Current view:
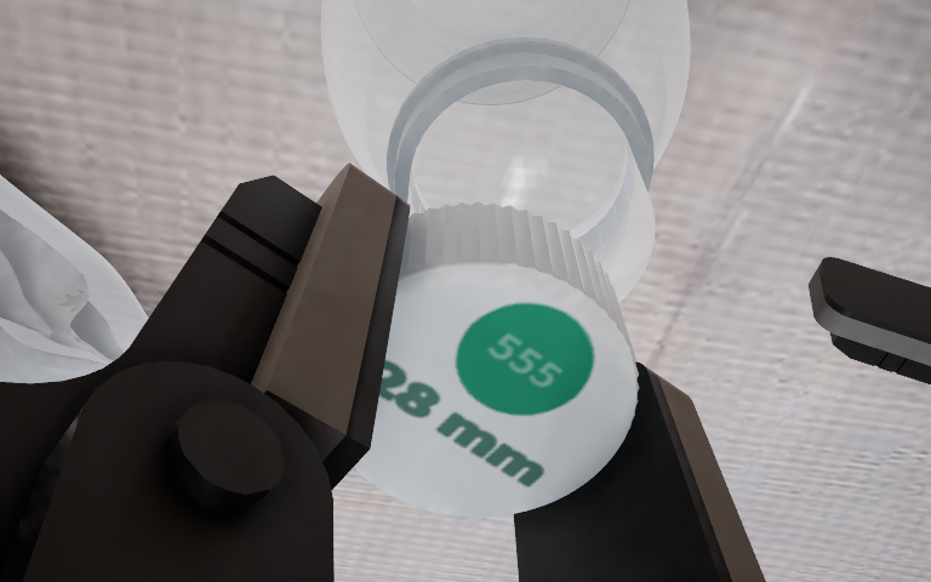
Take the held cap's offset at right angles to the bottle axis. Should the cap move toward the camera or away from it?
toward
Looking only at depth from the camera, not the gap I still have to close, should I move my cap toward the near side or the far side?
Toward the near side.
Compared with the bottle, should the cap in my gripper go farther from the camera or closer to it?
It should go closer to the camera.
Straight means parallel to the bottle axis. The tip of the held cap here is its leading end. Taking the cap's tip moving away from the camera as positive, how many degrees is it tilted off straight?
7°
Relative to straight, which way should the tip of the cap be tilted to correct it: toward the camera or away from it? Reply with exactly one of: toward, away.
toward
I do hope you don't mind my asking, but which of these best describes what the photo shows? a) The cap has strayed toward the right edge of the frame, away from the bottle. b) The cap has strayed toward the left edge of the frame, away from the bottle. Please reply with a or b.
b
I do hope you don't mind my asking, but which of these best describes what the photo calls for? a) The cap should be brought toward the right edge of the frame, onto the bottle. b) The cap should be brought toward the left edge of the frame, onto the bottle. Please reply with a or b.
a
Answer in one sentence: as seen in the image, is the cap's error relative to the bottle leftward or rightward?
Its error is leftward.
